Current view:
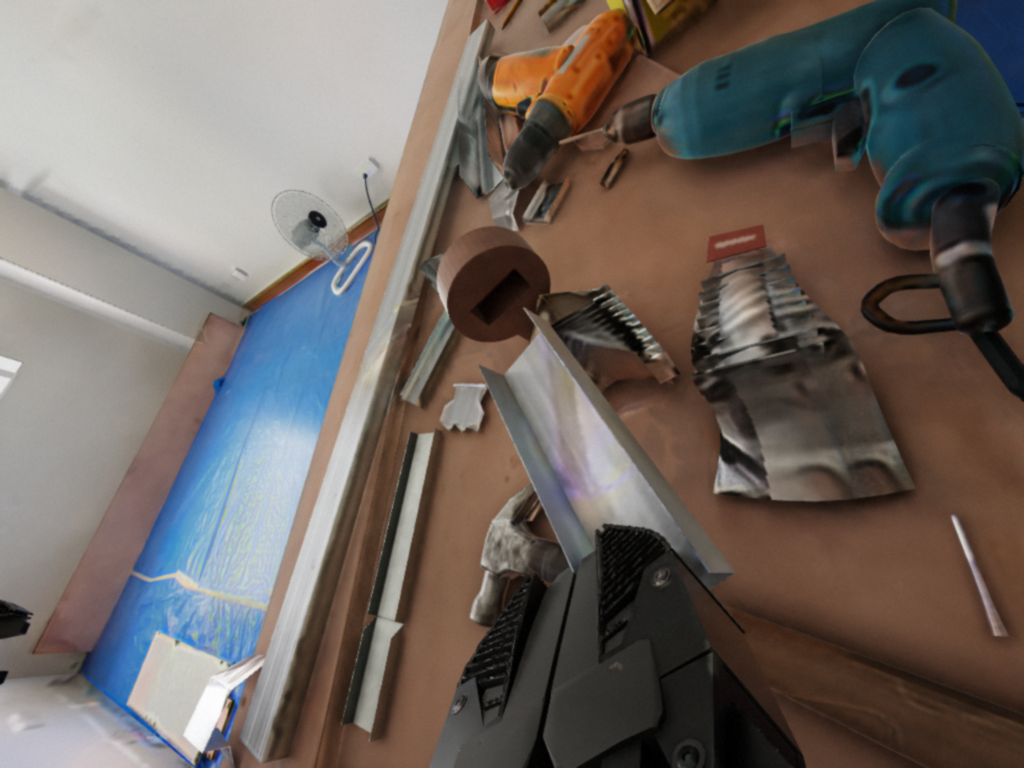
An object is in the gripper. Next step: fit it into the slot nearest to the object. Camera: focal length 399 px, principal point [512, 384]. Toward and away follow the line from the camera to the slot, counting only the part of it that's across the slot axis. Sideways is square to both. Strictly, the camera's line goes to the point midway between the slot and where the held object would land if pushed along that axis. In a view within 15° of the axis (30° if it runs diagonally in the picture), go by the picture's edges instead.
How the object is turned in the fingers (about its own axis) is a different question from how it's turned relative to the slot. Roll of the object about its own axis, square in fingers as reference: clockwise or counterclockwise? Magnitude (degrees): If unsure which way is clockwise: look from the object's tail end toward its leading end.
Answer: Counterclockwise, 12°

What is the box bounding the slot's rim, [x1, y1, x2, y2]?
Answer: [469, 268, 531, 326]

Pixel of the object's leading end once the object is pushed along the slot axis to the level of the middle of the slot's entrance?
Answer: [478, 284]

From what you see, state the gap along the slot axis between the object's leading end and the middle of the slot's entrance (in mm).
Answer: 68.5 mm

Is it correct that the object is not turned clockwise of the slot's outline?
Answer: Yes

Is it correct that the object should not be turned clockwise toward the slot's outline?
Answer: No

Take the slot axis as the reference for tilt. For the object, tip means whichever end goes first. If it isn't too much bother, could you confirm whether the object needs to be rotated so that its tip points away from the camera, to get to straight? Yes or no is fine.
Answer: No

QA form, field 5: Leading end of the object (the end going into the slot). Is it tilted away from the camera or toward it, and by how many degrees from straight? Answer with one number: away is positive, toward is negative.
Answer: 2°

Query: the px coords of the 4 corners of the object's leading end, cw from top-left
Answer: [523, 307], [549, 322], [503, 376], [477, 364]

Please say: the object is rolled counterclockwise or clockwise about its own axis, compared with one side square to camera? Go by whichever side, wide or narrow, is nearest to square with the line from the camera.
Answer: Counterclockwise

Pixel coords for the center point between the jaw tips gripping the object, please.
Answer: [585, 572]

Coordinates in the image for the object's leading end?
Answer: [513, 343]

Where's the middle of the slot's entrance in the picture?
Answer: [500, 298]

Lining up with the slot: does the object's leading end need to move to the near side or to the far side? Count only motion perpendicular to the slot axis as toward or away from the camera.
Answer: Far side

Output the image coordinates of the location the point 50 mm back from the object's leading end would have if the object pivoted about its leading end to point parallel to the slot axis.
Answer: [548, 404]
